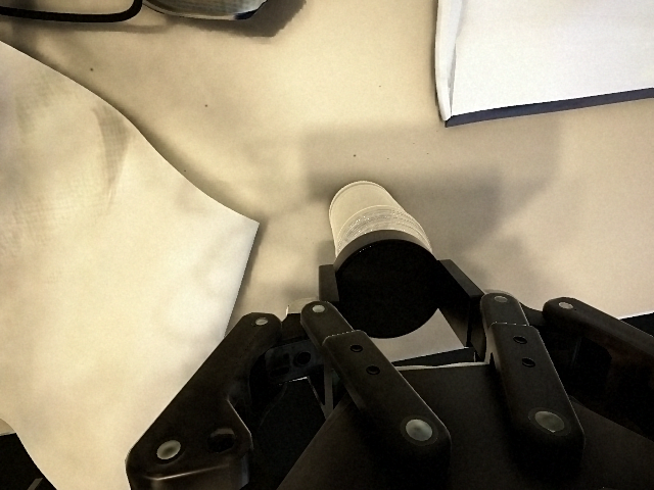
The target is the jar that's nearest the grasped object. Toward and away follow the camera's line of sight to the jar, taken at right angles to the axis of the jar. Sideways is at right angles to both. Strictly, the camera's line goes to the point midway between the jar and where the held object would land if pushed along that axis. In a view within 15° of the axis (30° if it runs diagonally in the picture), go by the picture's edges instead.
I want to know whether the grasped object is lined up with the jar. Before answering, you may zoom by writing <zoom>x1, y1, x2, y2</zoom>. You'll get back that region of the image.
<zoom>280, 190, 480, 390</zoom>
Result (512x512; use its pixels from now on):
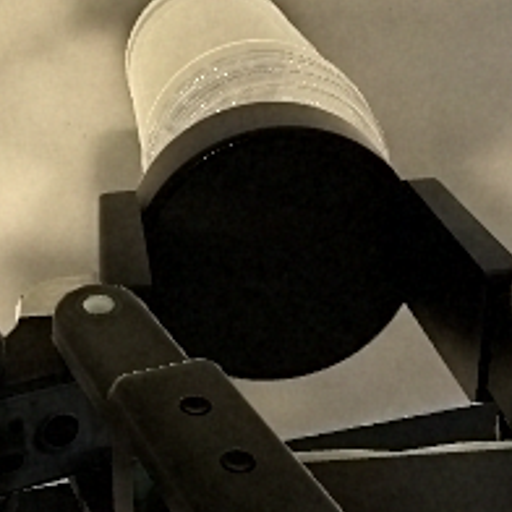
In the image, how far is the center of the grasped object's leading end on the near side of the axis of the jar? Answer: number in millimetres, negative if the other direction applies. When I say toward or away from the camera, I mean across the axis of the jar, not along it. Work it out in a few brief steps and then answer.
Leading end at (263, 227), jar at (278, 196)
Gap along the axis ≈ 4.4 mm
Pushed straight on, it lands at (259, 217)
Its miss has a component of 11.5 px to the far side
Scale that way ≈ 4.83 px/mm
Offset = 11.5 / 4.83 = 2.4 mm
Final answer: -2.4
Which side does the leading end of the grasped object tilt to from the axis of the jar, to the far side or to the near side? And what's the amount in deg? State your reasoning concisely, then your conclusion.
Leading end at (263, 227)
10 mm back along its center line: (274, 254)
If it were straight, that would be at (274, 252)
The difference has a component of 2.2 px to the far side
At about 5.13 px/mm, that's 2.2 / 5.13 = 0.4 mm
Its tail end leans asin(0.4 / 10) = 2° that way, so its leading end points to the near side
Final answer: 2° to the near side
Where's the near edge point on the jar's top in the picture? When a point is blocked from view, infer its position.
(232, 97)
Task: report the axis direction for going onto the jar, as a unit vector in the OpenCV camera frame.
[-0.04, -0.34, 0.94]
